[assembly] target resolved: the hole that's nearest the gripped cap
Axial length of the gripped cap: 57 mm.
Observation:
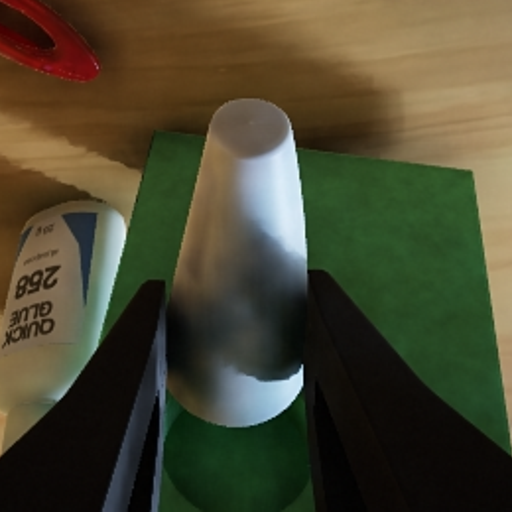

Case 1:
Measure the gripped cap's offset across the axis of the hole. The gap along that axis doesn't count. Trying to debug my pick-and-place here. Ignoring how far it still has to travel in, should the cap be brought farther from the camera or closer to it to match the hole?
Closer
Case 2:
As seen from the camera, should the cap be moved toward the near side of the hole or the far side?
near
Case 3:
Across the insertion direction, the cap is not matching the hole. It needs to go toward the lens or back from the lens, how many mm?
Toward the lens, 0.9 mm.
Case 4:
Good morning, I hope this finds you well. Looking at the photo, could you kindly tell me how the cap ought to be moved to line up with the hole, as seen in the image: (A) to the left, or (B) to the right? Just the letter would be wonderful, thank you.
B
